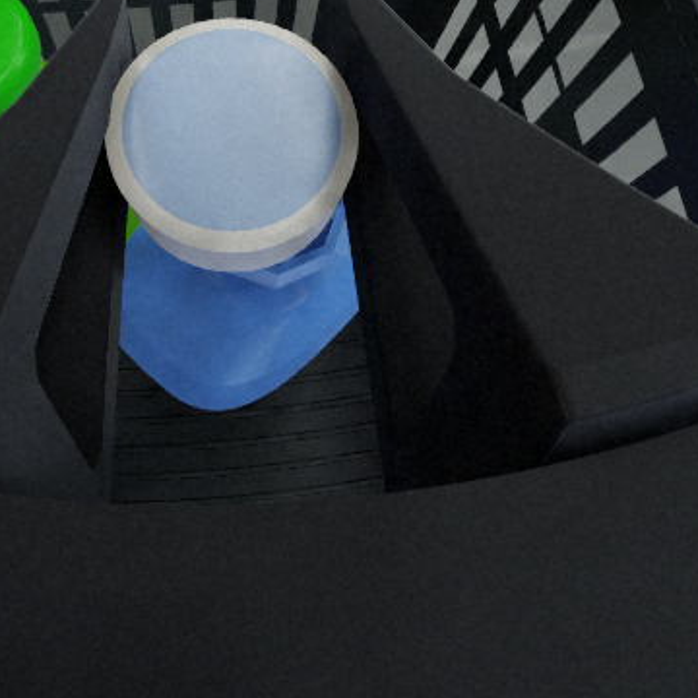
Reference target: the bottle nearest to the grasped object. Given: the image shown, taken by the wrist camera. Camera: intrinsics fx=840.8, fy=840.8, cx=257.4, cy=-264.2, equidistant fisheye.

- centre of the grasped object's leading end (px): [233, 170]
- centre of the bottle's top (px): [275, 202]
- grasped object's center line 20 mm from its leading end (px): [231, 130]
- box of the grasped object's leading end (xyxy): [126, 74, 341, 272]
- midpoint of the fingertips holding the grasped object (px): [228, 15]
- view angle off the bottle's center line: 14°
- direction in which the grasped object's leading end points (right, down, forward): [-0.01, 0.69, 0.72]

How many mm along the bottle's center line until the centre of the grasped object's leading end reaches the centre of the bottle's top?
Unclear when looking along the axis: roughly 17 to 32 mm. A look from the side would help.
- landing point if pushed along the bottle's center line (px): [235, 203]

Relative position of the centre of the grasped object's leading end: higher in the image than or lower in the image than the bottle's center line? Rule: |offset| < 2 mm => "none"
none

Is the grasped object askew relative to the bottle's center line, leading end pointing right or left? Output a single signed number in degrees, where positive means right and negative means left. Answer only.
0
